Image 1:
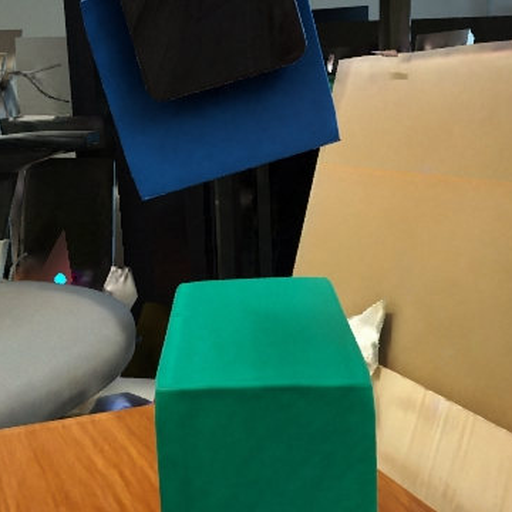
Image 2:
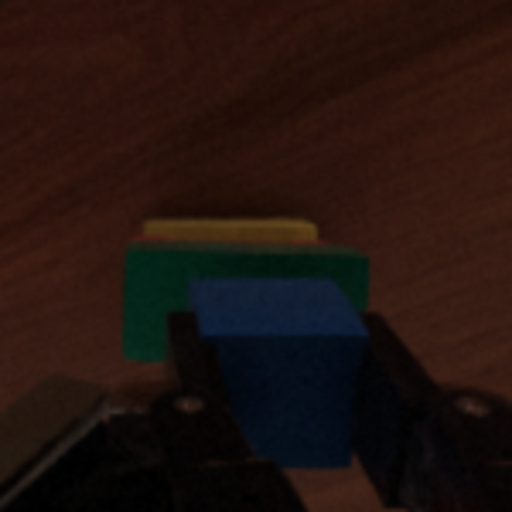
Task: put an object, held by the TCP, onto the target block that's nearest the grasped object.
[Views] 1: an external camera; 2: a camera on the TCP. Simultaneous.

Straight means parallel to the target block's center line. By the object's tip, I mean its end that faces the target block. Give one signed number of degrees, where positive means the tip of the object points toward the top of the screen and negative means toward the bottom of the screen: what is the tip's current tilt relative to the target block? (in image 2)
14
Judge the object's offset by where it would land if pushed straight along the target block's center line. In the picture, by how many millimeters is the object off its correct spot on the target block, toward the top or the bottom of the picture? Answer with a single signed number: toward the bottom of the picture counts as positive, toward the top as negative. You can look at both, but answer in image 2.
+2.1 mm
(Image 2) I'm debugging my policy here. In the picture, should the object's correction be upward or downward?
Upward
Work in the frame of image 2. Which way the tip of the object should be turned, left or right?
It should be turned to the right.
